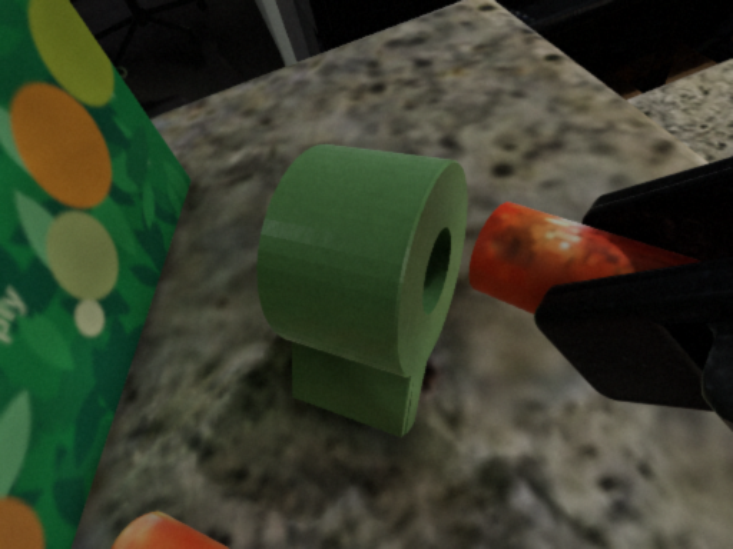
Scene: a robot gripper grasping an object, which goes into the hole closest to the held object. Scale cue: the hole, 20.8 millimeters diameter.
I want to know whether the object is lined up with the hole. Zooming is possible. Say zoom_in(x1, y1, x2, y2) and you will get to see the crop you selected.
zoom_in(340, 130, 610, 400)
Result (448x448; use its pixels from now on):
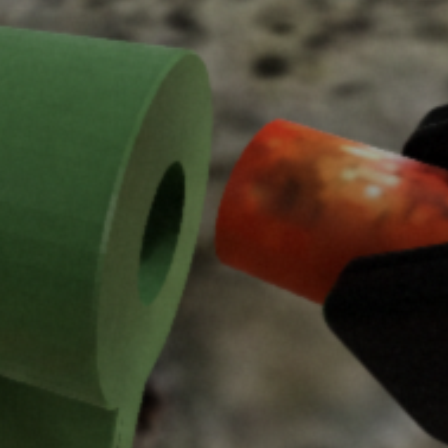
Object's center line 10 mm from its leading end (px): [335, 223]
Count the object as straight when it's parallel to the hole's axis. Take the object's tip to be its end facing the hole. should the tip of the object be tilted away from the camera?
no
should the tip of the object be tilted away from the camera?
no
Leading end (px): [256, 194]
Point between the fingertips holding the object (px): [439, 270]
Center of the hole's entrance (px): [163, 234]
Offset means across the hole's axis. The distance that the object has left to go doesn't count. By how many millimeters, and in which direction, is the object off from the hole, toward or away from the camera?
10.7 mm toward the camera
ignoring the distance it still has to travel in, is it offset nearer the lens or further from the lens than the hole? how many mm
nearer the lens, 10.7 mm
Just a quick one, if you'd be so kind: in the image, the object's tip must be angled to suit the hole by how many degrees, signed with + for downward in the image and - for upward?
+9°
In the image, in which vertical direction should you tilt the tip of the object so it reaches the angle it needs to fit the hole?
Down
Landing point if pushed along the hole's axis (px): [155, 175]
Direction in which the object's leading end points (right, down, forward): [-0.74, -0.36, 0.56]
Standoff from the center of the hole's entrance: 12.7 mm
